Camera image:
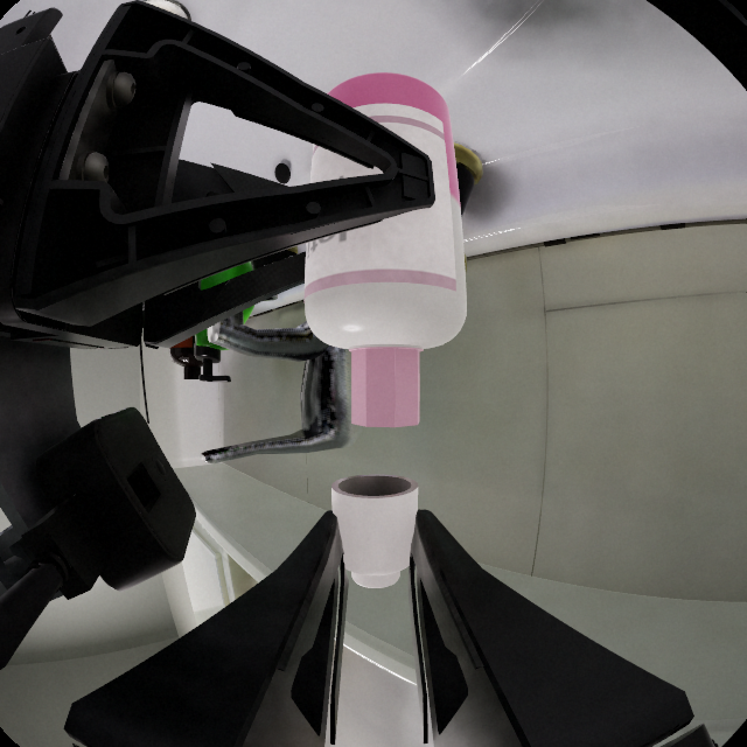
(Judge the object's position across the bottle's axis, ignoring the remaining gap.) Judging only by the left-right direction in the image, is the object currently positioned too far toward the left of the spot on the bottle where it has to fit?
Yes
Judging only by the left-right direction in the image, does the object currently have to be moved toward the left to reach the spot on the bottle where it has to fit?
No
